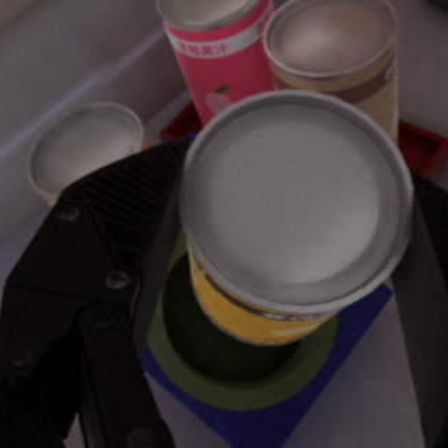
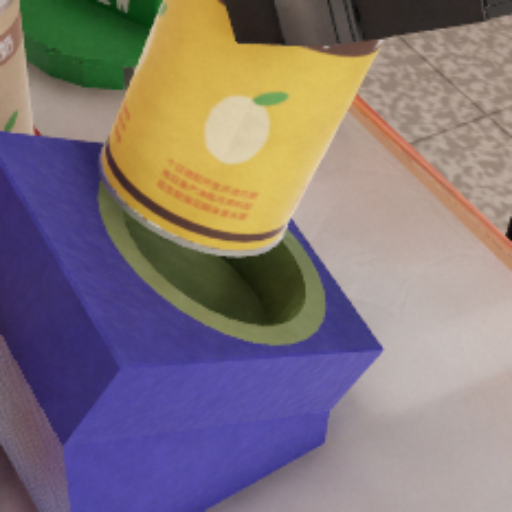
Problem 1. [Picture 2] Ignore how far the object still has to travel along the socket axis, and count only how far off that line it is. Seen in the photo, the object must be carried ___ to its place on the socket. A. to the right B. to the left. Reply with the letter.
A

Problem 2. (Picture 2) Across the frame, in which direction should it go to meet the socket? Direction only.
right

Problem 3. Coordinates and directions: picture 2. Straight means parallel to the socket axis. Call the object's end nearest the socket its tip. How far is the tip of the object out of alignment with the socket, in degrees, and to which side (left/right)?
9 degrees, right

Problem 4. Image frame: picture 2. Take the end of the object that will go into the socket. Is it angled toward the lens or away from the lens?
Away from the lens

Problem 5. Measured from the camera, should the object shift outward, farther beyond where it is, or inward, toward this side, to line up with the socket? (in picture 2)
Inward
